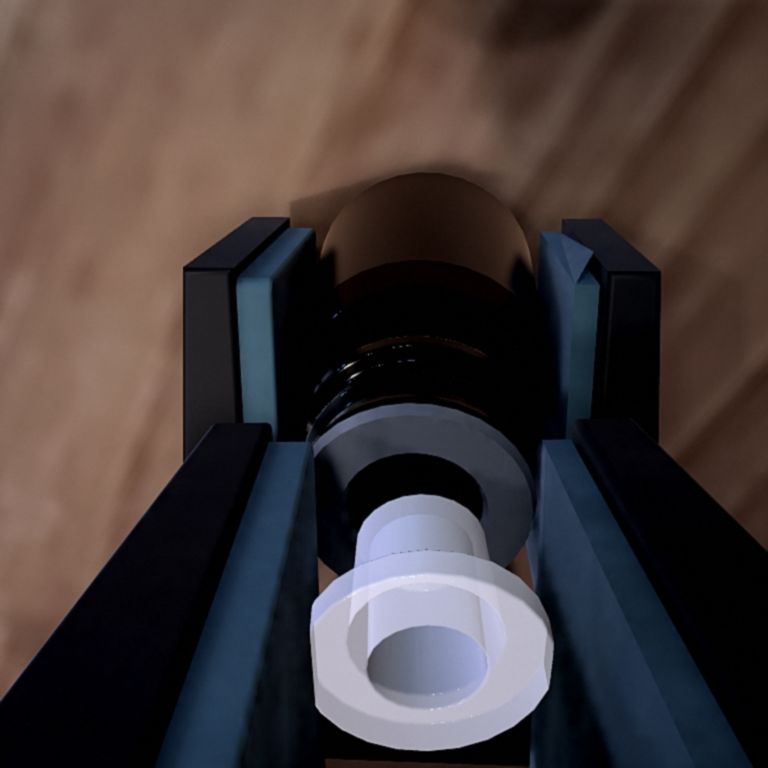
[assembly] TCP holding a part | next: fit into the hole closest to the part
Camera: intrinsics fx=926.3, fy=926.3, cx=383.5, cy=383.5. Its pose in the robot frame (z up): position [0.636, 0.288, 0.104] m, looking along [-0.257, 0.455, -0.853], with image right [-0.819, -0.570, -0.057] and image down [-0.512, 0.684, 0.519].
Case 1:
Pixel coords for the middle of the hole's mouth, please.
(414, 513)

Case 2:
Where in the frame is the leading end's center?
(420, 544)

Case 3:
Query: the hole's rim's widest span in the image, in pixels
140

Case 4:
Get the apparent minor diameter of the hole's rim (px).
107

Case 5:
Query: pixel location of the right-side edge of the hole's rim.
(484, 516)

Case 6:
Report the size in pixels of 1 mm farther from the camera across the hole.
10.0

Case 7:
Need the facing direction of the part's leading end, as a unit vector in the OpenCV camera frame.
[0.00, -0.52, 0.85]

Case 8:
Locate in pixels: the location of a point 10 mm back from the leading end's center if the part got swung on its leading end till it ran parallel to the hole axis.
(417, 641)

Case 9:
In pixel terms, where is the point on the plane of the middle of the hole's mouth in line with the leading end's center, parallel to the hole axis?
(421, 529)

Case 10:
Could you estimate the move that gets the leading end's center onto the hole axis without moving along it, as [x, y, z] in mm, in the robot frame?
[1.5, -1.0, 0.0]

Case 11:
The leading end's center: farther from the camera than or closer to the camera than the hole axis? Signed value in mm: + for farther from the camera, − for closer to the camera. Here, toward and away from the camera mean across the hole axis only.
+2

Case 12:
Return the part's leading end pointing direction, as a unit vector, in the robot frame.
[0.05, 0.03, -1.00]

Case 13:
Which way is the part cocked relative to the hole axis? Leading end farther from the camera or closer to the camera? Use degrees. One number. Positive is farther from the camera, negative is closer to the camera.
0

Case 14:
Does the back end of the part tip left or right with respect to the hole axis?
right

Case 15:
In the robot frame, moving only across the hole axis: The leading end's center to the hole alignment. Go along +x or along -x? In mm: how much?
1 mm +x
